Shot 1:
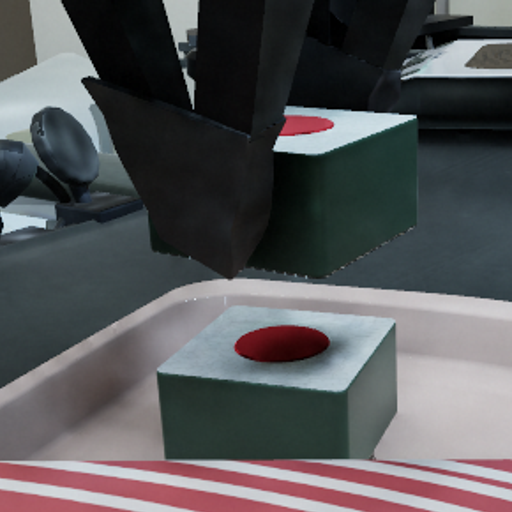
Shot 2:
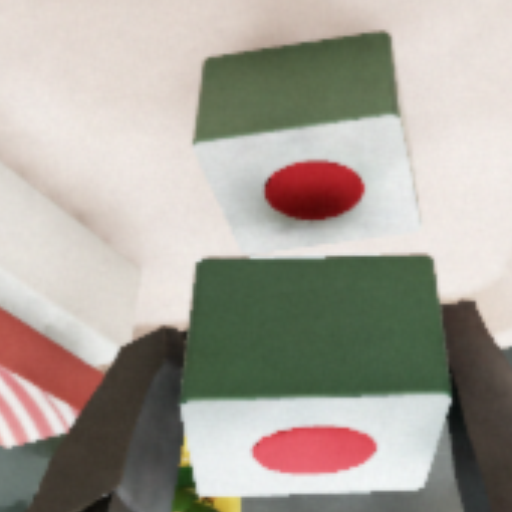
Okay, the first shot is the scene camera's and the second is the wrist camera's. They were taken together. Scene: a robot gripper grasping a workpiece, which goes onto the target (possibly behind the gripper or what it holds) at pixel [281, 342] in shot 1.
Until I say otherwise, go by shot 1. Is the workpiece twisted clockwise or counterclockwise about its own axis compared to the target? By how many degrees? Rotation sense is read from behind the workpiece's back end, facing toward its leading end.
Clockwise, 12 degrees
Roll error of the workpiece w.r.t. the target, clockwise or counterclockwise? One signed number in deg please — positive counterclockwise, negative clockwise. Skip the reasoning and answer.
-12
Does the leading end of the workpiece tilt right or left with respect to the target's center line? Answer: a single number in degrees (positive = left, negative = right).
0
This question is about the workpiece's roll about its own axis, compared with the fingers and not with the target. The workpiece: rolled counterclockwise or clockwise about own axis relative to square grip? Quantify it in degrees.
Clockwise, 7 degrees
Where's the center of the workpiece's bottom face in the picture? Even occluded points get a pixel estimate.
(288, 238)
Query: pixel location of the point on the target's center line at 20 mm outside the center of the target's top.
(276, 243)
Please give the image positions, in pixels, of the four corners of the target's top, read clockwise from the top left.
(150, 370), (231, 302), (399, 316), (344, 391)
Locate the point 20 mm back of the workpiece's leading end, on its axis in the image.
(283, 132)
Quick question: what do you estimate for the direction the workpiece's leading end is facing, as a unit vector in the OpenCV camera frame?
[0.03, 0.94, 0.33]
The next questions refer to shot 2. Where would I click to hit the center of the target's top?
(314, 192)
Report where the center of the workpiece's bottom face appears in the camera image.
(313, 311)
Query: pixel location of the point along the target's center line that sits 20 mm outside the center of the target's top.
(315, 295)
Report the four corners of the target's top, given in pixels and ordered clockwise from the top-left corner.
(187, 145), (400, 114), (424, 233), (241, 258)
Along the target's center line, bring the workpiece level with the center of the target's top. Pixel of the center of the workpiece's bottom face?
(312, 201)
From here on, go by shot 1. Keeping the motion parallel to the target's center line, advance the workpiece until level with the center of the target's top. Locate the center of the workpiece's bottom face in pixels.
(293, 345)
